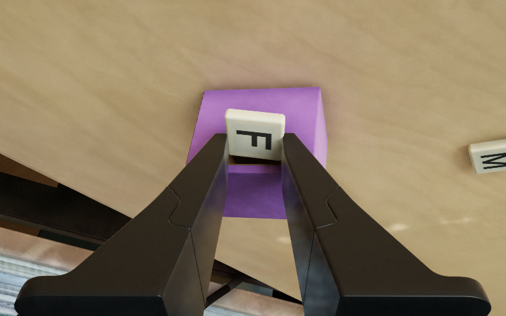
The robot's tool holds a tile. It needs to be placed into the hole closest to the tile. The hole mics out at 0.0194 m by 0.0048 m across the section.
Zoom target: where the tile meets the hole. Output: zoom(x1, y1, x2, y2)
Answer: zoom(190, 80, 310, 200)
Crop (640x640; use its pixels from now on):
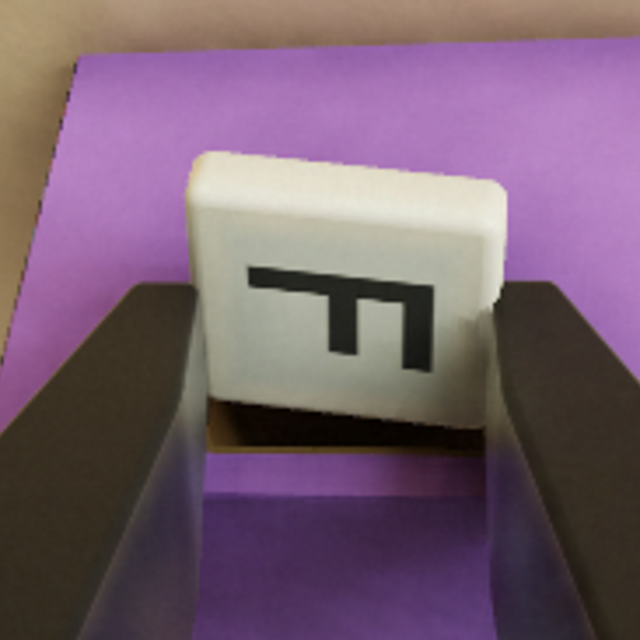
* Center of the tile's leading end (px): (347, 395)
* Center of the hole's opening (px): (353, 415)
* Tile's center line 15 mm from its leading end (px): (345, 228)
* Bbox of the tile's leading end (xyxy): [196, 355, 497, 437]
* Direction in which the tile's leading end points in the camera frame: [0.01, 0.65, 0.76]
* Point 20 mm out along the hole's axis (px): (283, 229)
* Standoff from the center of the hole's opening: 2.9 mm
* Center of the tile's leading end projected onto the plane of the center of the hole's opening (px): (356, 420)
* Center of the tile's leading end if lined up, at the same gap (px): (344, 390)

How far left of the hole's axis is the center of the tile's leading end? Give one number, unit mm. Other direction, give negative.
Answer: -0.1

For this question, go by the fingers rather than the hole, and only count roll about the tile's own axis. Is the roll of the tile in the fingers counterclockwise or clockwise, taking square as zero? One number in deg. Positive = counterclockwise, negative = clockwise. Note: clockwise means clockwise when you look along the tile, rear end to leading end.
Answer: -9

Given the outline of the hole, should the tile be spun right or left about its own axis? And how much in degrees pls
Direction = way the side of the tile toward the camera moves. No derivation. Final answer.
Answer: 0°

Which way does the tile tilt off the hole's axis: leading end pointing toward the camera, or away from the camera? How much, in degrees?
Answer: Toward, 3°

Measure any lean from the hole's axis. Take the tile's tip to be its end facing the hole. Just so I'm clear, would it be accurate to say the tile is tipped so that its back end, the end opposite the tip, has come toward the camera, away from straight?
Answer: No
